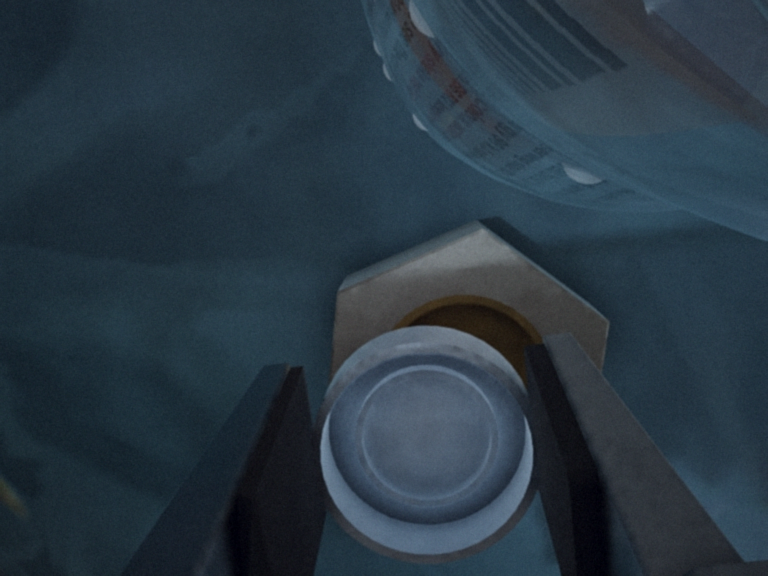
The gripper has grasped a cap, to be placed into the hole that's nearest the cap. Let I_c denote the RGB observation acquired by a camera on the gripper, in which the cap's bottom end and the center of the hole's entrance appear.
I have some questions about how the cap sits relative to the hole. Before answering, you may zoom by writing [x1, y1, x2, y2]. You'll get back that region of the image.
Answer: [290, 120, 720, 550]
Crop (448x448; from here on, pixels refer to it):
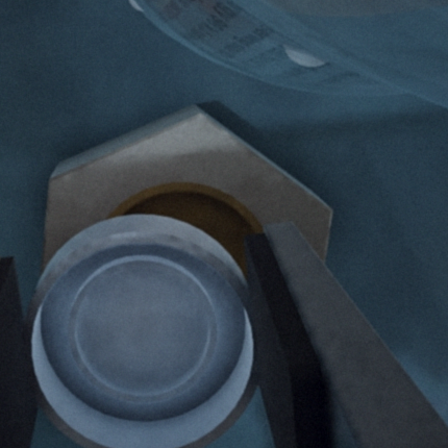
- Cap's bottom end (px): x=142, y=321
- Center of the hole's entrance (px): x=180, y=274
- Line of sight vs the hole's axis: 15.8 degrees
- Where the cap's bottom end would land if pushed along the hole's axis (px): x=140, y=239
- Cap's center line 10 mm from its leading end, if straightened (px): x=142, y=343

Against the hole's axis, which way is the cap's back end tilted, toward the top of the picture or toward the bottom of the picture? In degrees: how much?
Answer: 0.7 degrees down

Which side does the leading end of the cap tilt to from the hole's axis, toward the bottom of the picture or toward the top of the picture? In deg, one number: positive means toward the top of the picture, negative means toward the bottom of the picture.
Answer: 0.7

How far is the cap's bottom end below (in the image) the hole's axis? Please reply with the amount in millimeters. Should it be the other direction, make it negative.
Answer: -7.6

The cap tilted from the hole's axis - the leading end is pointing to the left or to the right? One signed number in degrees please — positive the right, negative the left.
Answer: 0.8

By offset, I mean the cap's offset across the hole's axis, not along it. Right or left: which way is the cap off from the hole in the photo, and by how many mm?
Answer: Left, 8.7 mm

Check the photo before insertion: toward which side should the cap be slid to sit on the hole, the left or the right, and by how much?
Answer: The right, 8.7 mm
